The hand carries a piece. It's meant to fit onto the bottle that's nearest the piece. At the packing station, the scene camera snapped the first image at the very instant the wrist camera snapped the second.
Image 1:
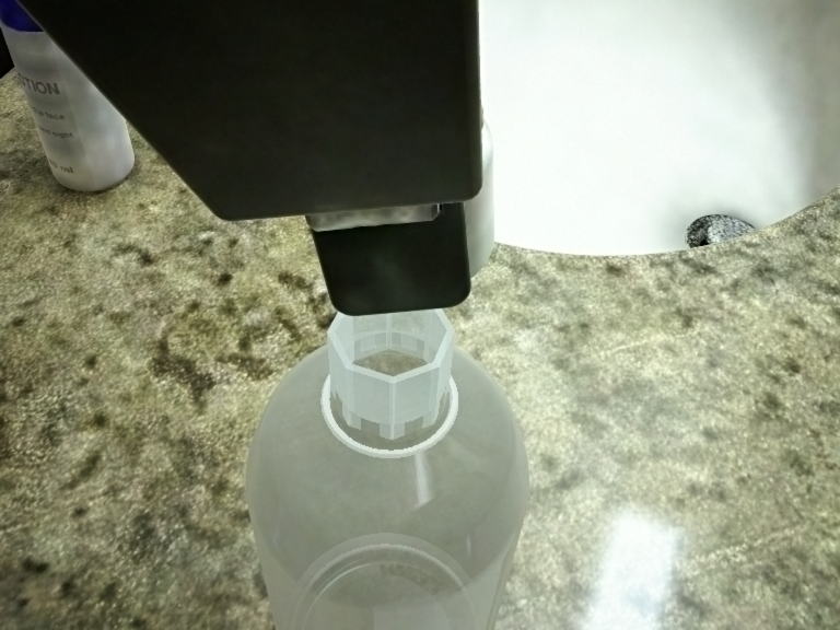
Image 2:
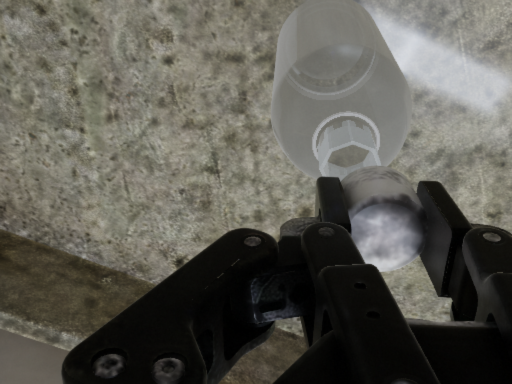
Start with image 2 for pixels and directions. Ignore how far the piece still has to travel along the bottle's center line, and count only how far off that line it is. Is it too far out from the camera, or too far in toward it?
Too far out from the camera, 5.1 mm.

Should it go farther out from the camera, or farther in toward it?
Farther in toward the camera, 5.1 mm.

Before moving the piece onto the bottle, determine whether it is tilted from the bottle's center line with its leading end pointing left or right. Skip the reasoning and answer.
Left

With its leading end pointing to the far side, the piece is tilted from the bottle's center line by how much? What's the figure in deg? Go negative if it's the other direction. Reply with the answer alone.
+5.4

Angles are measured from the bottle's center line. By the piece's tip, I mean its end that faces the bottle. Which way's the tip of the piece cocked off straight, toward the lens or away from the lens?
Away

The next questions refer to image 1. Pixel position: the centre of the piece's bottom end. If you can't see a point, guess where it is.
(411, 236)

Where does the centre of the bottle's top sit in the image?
(391, 330)

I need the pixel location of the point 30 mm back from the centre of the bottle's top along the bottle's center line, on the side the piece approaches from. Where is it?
(391, 212)

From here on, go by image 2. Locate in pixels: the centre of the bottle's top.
(350, 169)

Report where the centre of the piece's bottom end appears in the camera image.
(373, 203)

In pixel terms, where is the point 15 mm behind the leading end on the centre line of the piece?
(380, 225)

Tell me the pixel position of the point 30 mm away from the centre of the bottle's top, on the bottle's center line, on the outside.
(359, 214)

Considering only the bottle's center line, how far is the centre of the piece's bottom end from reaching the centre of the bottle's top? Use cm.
1.79 cm

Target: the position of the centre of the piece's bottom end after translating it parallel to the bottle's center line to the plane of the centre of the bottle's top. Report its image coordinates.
(367, 177)

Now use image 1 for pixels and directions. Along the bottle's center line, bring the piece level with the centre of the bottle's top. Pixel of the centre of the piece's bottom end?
(410, 304)
